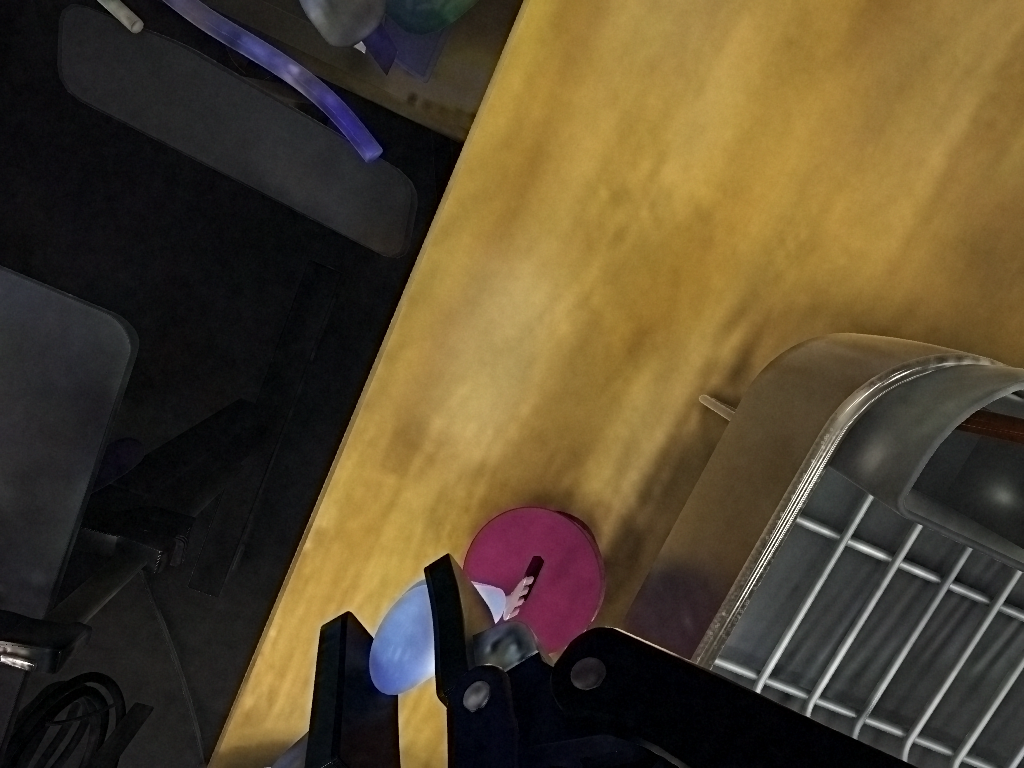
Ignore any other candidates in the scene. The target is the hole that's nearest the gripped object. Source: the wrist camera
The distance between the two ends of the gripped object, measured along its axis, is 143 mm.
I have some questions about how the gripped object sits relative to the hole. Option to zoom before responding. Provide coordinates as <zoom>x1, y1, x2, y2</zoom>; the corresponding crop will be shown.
<zoom>440, 510, 590, 660</zoom>
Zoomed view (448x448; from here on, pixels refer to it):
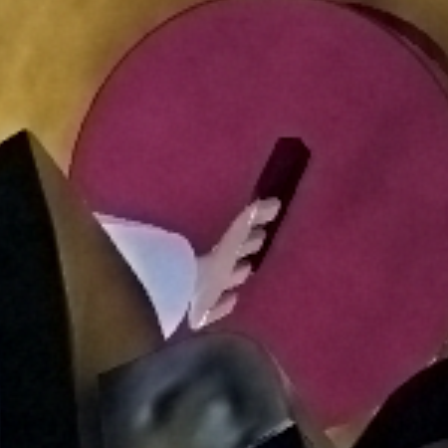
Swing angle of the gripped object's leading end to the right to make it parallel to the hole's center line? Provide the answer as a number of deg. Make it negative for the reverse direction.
0
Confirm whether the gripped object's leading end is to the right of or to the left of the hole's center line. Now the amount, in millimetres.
Right, 2.8 mm
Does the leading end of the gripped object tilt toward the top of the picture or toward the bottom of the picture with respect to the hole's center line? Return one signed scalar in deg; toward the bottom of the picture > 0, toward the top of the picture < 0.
-1
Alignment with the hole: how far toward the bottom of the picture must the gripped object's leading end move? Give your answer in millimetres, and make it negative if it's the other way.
-6.2
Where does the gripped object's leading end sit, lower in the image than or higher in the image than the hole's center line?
Lower
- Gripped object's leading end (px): (251, 254)
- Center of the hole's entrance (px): (267, 204)
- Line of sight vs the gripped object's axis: 12 deg
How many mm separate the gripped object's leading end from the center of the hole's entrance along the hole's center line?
Hard to tell when looking along the axis: probably 19 to 49 mm. A look from the side would help.
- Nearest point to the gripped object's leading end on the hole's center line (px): (233, 210)
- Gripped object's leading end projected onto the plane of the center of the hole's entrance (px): (285, 245)
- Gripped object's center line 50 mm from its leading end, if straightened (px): (171, 278)
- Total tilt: 1 deg
